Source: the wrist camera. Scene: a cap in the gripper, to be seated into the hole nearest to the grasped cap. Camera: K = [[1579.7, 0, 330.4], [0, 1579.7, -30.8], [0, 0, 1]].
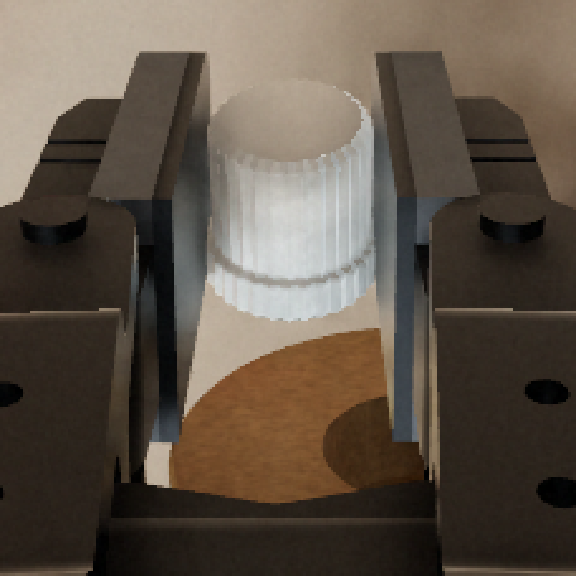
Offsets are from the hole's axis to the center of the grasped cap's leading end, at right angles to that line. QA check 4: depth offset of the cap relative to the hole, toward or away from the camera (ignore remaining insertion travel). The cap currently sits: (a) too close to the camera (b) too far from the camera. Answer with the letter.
a
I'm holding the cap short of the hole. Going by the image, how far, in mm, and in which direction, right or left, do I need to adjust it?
13.7 mm, right
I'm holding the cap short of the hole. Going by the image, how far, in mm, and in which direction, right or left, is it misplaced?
13.7 mm, left
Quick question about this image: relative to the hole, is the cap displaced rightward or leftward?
It's displaced leftward.
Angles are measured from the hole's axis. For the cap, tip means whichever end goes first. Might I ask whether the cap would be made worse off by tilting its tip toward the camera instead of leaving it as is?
No
